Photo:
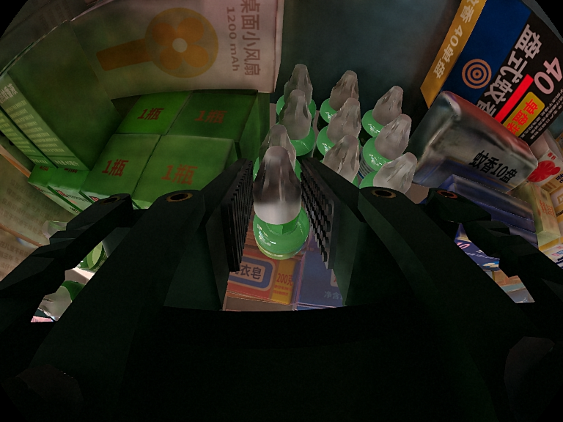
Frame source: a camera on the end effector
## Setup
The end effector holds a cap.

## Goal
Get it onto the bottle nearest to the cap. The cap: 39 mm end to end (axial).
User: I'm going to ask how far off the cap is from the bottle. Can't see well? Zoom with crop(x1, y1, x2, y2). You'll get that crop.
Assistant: crop(210, 110, 340, 240)
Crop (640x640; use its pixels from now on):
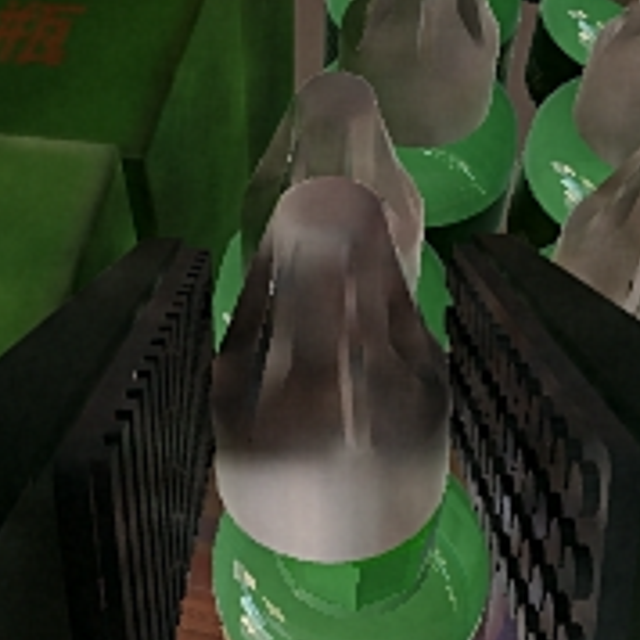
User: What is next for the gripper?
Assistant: Tilt the cap's top 2 degrees to the right and 13 degrees toward the viewer, pivoting on its bottom. Shift the cap 4 mm to the right. Then slide it straight on.
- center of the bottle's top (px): [359, 485]
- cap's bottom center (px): [331, 467]
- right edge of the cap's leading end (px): [447, 473]
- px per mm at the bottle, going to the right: 8.2
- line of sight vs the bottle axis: 24 degrees
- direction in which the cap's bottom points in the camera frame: [-0.01, 0.60, 0.80]
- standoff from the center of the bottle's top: 5 mm
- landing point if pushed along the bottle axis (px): [330, 486]
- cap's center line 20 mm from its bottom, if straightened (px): [335, 383]
